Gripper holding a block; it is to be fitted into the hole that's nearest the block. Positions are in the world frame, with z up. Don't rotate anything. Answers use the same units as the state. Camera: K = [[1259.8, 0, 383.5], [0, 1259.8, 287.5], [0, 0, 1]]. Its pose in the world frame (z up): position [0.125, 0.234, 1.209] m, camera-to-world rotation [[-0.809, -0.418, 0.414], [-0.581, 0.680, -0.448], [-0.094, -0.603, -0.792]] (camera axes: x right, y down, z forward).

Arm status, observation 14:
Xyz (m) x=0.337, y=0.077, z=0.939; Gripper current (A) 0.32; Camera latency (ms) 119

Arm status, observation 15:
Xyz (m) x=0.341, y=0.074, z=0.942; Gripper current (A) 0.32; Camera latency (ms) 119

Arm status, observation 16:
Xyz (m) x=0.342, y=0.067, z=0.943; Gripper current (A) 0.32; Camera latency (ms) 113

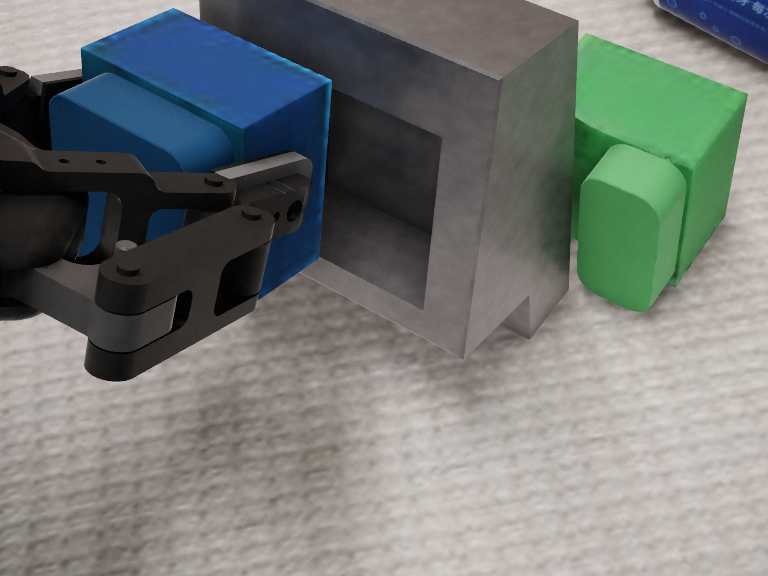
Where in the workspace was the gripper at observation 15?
x=0.341, y=0.074, z=0.942
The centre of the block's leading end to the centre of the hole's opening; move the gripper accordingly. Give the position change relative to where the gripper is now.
x=-0.031, y=-0.008, z=-0.014
